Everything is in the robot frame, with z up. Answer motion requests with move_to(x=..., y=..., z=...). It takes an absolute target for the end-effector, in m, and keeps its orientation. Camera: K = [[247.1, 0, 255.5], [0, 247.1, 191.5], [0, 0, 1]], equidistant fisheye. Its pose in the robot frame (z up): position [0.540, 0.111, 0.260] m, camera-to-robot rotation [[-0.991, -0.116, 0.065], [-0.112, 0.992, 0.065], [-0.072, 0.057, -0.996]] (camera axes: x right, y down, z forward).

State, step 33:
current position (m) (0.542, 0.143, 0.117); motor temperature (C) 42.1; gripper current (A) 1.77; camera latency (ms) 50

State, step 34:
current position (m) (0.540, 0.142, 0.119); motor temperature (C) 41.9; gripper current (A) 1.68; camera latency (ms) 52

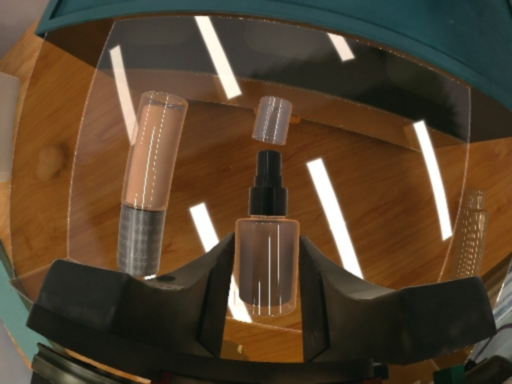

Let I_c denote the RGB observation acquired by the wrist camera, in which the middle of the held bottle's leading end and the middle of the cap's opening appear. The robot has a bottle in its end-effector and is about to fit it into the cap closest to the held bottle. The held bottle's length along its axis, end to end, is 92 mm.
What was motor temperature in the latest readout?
41.9 C

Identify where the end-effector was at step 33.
(0.542, 0.143, 0.117)
